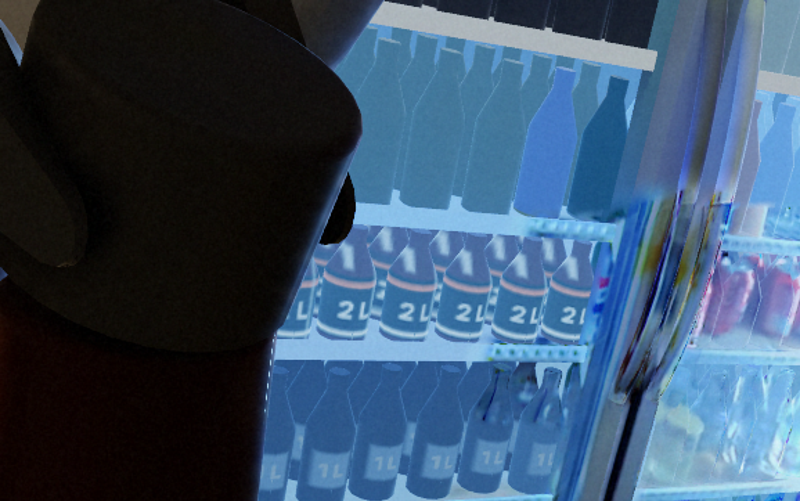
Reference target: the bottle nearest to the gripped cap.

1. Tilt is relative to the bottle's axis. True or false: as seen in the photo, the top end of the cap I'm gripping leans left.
False
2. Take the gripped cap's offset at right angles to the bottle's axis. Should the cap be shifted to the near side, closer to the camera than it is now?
Yes
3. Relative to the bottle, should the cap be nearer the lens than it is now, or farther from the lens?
Nearer
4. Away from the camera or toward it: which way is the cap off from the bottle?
away
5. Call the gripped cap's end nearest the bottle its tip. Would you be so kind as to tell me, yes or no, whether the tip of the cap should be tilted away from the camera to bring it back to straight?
No
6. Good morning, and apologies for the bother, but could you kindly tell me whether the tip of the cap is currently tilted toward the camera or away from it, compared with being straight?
Away
